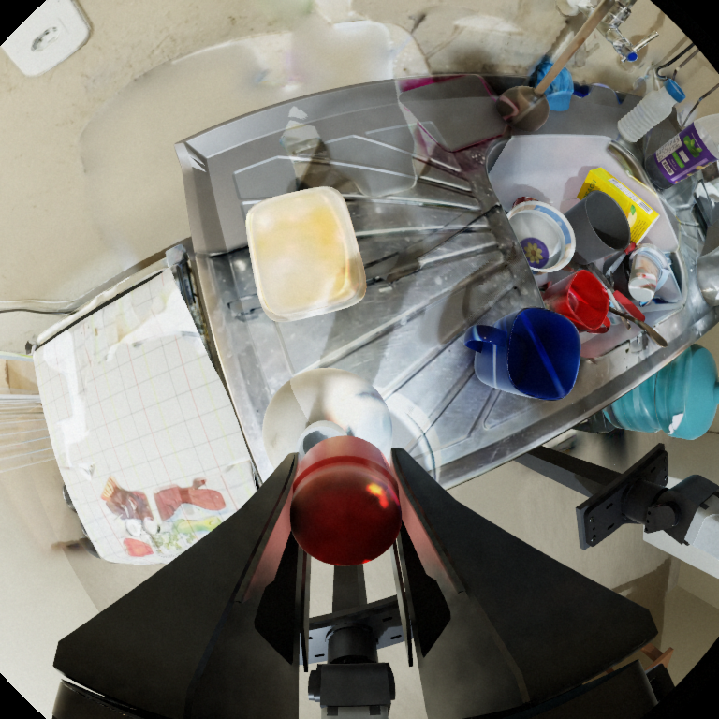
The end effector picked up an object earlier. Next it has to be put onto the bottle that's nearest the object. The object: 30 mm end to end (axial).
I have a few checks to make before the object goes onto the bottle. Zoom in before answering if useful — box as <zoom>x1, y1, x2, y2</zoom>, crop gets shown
<zoom>240, 370, 430, 560</zoom>
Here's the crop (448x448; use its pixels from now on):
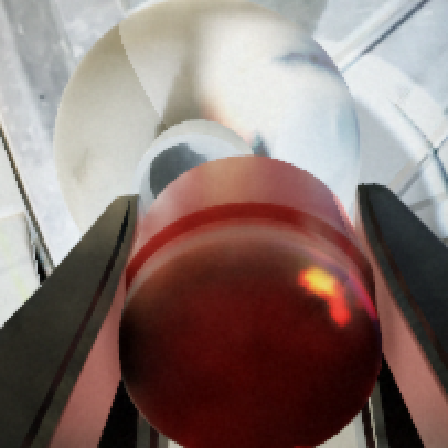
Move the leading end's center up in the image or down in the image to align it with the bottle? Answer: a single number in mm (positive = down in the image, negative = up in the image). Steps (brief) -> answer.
Leading end at (247, 255), bottle at (195, 196)
Gap along the axis ≈ 34.3 mm
Pushed straight on, it lands at (247, 193)
Its miss has a component of 2.8 px up in the image
Scale that way ≈ 5.57 px/mm
Offset = 2.8 / 5.57 = 0.5 mm
Answer: 0.5
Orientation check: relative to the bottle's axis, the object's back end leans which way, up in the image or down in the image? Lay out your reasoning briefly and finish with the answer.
Leading end at (247, 255)
30 mm back along its center line: (251, 368)
If it were straight, that would be at (248, 354)
The difference has a component of 13.9 px down in the image
At about 9.34 px/mm, that's 13.9 / 9.34 = 1.5 mm
Its back end leans asin(1.5 / 30) = 3° that way, so its leading end points up in the image
Answer: down
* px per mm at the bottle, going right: 5.8
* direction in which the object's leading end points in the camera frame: [-0.05, -0.01, 1.00]
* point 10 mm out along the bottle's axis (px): (191, 211)
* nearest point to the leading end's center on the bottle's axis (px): (178, 259)
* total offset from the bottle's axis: 9.0 mm
